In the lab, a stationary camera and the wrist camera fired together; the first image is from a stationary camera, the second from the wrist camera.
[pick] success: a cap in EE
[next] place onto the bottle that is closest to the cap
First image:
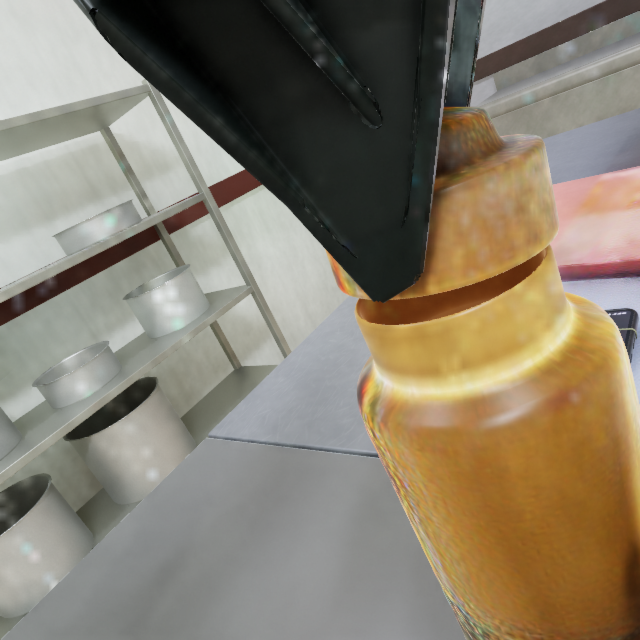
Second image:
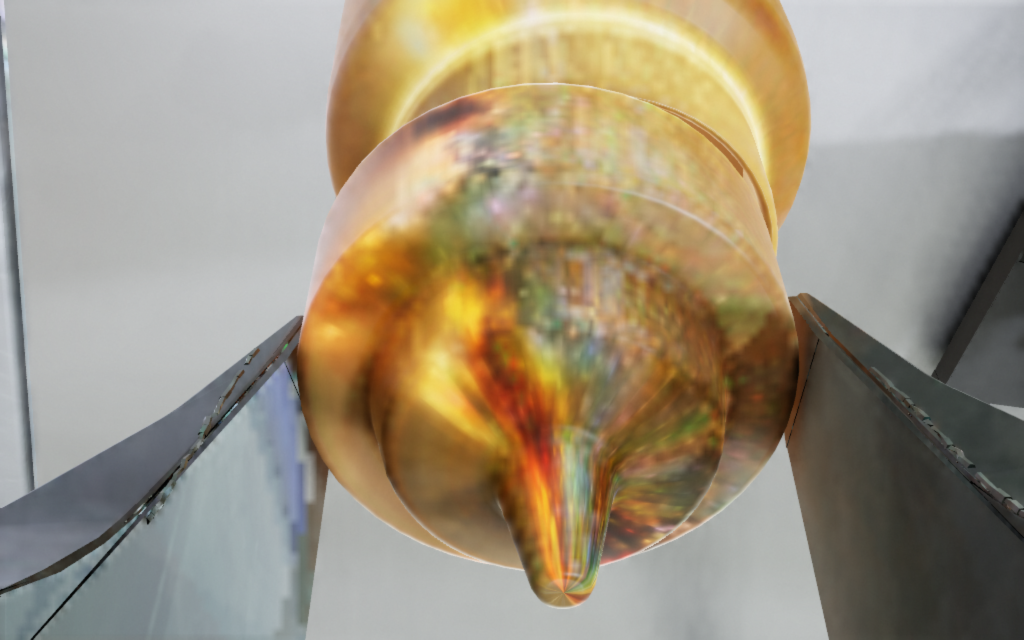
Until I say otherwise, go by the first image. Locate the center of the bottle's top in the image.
(444, 274)

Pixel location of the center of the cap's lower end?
(440, 251)

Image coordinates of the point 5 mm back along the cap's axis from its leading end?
(435, 233)

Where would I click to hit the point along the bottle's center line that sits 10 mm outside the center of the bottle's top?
(432, 239)

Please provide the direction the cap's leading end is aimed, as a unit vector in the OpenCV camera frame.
[0.33, 0.87, 0.36]

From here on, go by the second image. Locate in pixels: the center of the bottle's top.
(580, 264)

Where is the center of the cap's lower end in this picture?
(543, 291)

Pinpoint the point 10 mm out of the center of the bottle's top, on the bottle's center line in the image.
(585, 313)

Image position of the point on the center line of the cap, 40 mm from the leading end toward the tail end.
(552, 514)

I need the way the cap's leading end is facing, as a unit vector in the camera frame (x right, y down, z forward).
[0.00, -0.57, 0.82]

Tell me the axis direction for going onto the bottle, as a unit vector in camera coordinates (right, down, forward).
[-0.02, -0.64, 0.77]

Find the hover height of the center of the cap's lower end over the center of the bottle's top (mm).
4.8 mm

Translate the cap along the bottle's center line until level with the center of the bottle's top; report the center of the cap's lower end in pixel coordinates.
(541, 268)

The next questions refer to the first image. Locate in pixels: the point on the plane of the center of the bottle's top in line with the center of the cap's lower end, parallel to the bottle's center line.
(445, 267)

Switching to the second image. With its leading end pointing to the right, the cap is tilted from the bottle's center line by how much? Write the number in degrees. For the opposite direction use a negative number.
1

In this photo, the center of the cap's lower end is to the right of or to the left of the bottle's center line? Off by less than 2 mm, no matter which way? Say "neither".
Left

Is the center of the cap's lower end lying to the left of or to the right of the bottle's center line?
Left

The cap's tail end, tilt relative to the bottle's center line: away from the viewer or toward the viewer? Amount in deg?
Toward, 5 degrees
